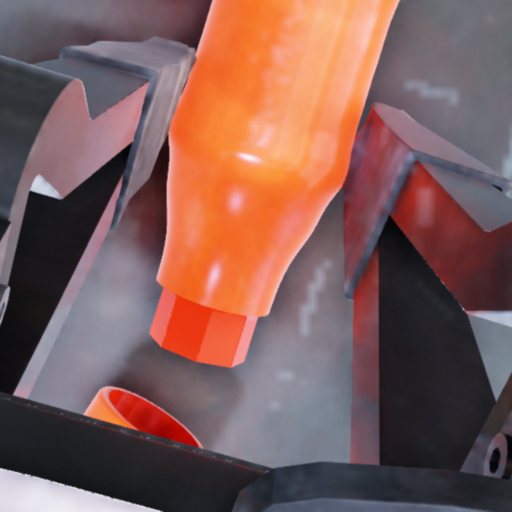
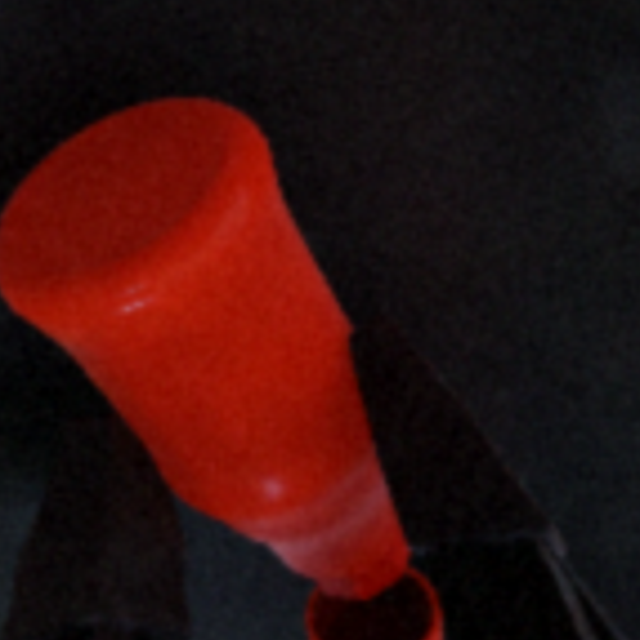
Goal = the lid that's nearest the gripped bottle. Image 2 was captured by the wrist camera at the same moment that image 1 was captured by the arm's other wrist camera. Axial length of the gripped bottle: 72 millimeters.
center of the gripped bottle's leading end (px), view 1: (196, 347)
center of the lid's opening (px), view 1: (154, 422)
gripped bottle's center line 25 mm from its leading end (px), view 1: (242, 200)
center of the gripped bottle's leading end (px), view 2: (361, 552)
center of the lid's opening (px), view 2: (372, 612)
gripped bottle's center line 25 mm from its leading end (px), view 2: (294, 453)
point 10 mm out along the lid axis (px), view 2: (368, 573)
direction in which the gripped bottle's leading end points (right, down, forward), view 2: [0.37, 0.61, 0.70]
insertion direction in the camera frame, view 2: [0.10, 0.71, 0.70]
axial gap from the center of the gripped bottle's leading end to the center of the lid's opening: 13 mm
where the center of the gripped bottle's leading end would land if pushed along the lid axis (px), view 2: (367, 604)
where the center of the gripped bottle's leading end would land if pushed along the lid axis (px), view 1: (151, 417)
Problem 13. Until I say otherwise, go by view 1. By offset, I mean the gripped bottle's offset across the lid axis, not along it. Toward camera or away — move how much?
1 mm toward the camera.
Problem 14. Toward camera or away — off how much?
1 mm away from the camera.
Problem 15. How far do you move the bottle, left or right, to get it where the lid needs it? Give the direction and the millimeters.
1 mm right
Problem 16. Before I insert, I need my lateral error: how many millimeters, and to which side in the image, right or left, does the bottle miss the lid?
1 mm, left
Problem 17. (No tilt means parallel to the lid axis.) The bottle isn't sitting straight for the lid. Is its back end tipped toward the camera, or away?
Toward
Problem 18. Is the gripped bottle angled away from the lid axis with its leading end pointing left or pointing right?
right
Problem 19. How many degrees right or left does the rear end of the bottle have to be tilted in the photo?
15.5° right.
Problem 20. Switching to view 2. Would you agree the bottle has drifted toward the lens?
No
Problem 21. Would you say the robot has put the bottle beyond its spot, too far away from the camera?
Yes
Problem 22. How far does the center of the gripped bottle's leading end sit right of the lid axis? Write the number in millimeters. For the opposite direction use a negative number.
-1
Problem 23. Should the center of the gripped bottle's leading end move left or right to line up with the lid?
right
